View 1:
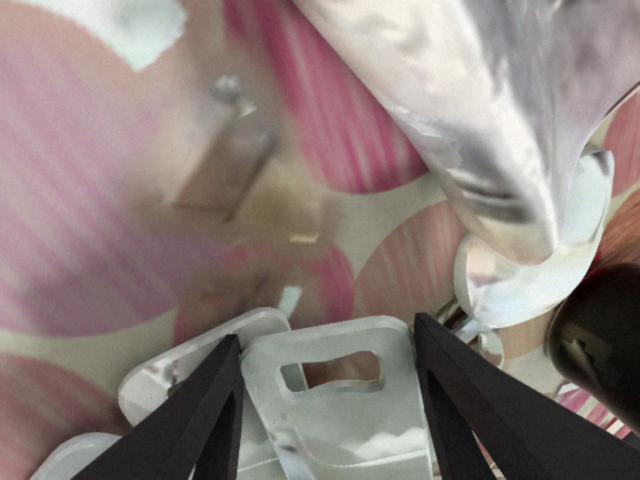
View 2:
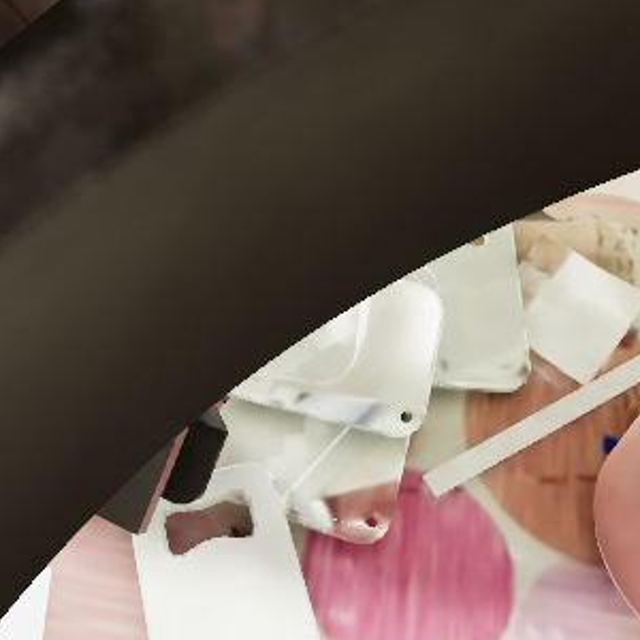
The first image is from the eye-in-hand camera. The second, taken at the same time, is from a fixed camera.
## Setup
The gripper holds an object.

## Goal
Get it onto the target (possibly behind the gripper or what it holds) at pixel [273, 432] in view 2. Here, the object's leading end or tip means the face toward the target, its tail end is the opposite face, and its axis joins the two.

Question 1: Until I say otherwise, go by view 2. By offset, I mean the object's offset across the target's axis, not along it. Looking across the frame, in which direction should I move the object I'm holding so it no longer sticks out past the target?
To the left.

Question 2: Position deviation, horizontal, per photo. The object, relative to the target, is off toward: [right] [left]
Right

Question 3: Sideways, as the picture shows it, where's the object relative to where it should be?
Too far right

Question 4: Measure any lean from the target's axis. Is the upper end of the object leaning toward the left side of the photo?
Yes

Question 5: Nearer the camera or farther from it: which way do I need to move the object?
Nearer the camera.

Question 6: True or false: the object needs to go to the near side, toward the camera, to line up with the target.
True

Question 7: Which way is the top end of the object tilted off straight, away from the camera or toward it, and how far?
Toward the camera, 26 degrees

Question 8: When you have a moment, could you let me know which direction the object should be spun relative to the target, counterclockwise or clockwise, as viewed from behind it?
Clockwise

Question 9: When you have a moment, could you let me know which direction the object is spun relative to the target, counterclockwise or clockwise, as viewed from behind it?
Counterclockwise
